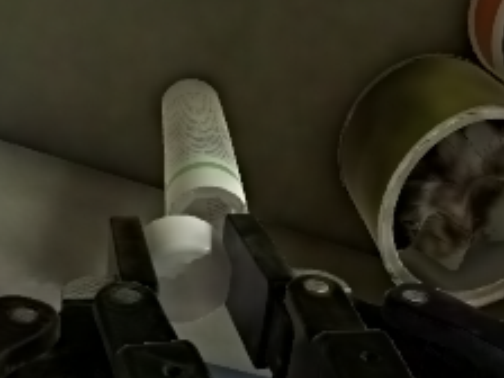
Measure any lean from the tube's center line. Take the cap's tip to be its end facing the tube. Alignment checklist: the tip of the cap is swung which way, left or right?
left
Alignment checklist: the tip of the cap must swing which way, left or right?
right
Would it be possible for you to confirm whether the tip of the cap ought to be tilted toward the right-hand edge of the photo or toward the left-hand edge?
It ought to be tilted toward the right-hand edge.
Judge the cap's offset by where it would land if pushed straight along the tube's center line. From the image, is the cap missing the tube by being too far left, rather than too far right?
Yes
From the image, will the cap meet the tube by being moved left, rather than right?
No
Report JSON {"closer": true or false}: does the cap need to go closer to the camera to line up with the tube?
{"closer": false}
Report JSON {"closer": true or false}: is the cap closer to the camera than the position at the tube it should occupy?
{"closer": true}
